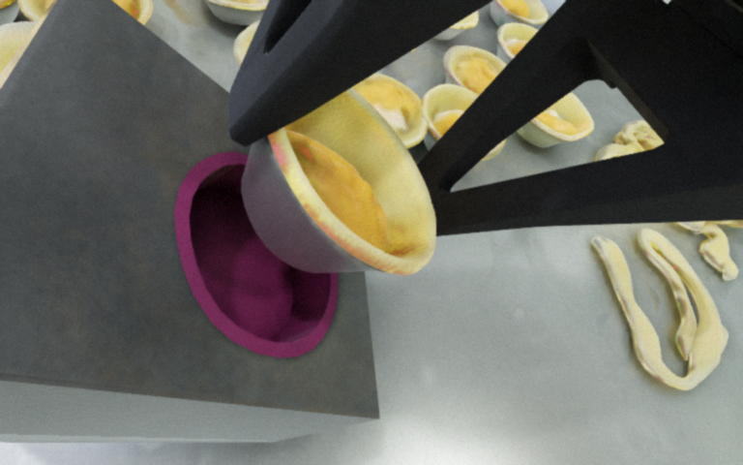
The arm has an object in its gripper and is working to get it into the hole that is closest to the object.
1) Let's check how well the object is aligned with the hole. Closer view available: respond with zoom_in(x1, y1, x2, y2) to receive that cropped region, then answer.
zoom_in(100, 50, 440, 390)
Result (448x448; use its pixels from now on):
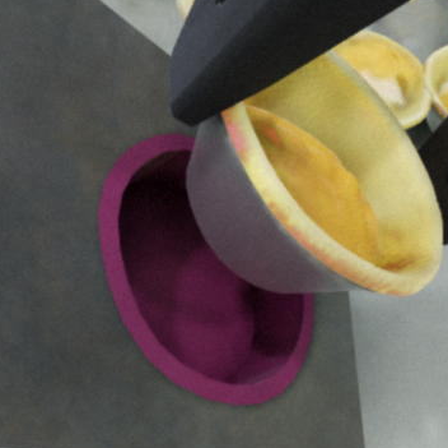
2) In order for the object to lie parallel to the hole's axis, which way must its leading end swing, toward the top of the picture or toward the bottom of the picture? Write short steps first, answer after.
Leading end at (254,218)
20 mm back along its center line: (332,158)
If it were straight, that would be at (340,170)
The difference has a component of 14.4 px toward the top of the picture
At about 6.01 px/mm, that's 14.4 / 6.01 = 2.4 mm
Its back end leans asin(2.4 / 20) = 7° that way, so its leading end points toward the bottom of the picture
=> up
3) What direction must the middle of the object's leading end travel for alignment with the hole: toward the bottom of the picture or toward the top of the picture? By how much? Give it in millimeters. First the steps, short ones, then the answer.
Leading end at (254,218), hole at (225,261)
Gap along the axis ≈ 6.8 mm
Pushed straight in, it lands at (228,232)
Its miss has a component of 24.6 px toward the top of the picture
Scale that way ≈ 5.37 px/mm
Offset = 24.6 / 5.37 = 4.6 mm
=> 4.6 mm down
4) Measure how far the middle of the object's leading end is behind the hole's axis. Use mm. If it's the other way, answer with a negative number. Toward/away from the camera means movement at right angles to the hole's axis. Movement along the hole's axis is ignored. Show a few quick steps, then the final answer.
Leading end at (254,218), hole at (225,261)
Gap along the axis ≈ 6.8 mm
Pushed straight in, it lands at (228,232)
Its miss has a component of 16.1 px away from the viewer
Scale that way ≈ 3.42 px/mm
Offset = 16.1 / 3.42 = 4.7 mm
=> 4.7
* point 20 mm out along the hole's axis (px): (310,217)
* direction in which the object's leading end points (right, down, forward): [-0.75, 0.48, 0.46]
